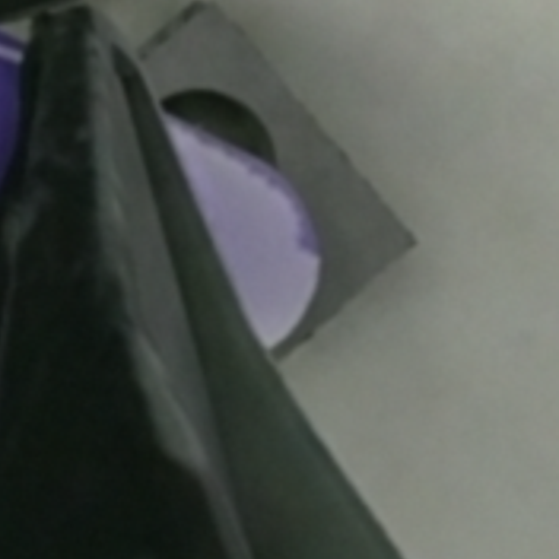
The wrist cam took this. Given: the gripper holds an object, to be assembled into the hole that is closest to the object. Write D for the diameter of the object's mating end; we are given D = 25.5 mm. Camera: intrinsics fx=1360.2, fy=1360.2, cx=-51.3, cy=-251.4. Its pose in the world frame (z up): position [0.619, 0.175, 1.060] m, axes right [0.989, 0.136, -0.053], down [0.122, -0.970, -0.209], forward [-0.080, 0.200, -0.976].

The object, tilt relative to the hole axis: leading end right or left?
Right

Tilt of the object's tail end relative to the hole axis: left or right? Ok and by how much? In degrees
21° left

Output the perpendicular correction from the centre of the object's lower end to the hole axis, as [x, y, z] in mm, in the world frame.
[-6.7, 12.8, 0.0]

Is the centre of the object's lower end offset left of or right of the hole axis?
Right

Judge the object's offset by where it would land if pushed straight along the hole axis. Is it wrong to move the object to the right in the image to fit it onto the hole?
Yes

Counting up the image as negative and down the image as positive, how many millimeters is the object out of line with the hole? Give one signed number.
+13.6 mm

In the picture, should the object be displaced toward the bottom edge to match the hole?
No

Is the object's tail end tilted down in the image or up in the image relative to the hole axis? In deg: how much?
9° up

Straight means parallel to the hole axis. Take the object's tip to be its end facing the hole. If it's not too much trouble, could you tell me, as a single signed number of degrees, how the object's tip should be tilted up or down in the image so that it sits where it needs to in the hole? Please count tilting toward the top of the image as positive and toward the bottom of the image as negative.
+9°

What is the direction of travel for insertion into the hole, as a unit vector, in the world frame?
[0.00, 0.00, -1.00]
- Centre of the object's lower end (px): (244, 255)
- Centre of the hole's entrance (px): (202, 165)
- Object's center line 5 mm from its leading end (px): (237, 254)
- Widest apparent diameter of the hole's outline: 156 px
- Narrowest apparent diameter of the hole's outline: 147 px
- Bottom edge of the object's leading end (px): (244, 336)
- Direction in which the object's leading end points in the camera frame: [0.40, 0.35, 0.85]
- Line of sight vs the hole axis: 9°

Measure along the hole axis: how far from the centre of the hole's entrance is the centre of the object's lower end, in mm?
Can't tell exactly from nearly end-on: roughly 8 to 35 mm. A side view would settle it.
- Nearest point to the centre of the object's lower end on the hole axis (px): (211, 171)
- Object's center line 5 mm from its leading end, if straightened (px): (248, 259)
